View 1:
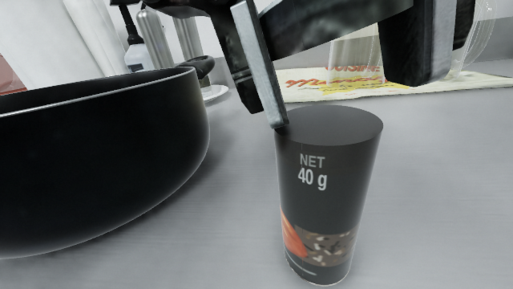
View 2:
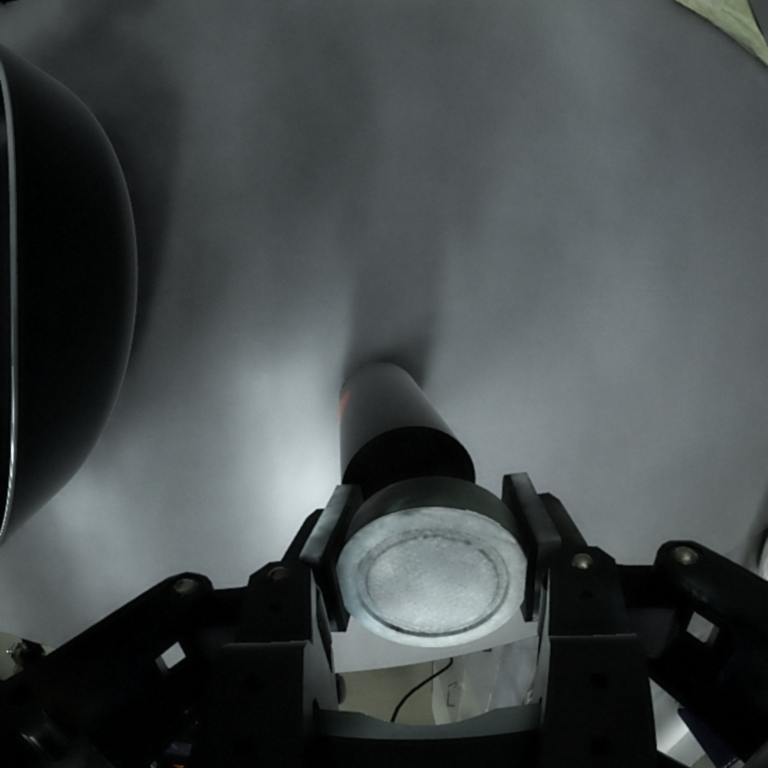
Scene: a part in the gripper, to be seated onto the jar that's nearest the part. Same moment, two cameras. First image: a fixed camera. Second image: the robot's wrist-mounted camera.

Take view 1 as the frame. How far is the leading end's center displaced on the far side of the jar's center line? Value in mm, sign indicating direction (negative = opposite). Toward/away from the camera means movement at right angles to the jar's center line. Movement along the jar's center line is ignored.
-0.5
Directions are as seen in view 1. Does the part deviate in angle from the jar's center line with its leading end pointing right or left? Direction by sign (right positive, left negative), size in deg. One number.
13.5
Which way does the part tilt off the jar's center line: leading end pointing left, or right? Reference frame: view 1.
Right
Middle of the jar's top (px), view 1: [322, 120]
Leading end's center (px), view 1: [329, 37]
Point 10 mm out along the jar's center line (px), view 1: [324, 95]
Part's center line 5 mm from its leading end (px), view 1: [326, 19]
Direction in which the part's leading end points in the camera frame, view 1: [0.35, 0.84, 0.41]
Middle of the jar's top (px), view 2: [410, 489]
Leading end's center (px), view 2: [433, 551]
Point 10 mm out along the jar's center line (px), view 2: [416, 507]
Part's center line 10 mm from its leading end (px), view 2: [432, 580]
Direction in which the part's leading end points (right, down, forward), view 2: [0.12, -0.25, 0.96]
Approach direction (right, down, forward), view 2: [-0.12, -0.25, 0.96]
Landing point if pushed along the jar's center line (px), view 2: [411, 491]
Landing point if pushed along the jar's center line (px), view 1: [324, 120]
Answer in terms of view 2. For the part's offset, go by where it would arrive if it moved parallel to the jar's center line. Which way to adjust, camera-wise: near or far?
Near.
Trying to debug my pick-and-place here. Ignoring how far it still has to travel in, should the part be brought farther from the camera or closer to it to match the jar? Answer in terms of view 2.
Closer
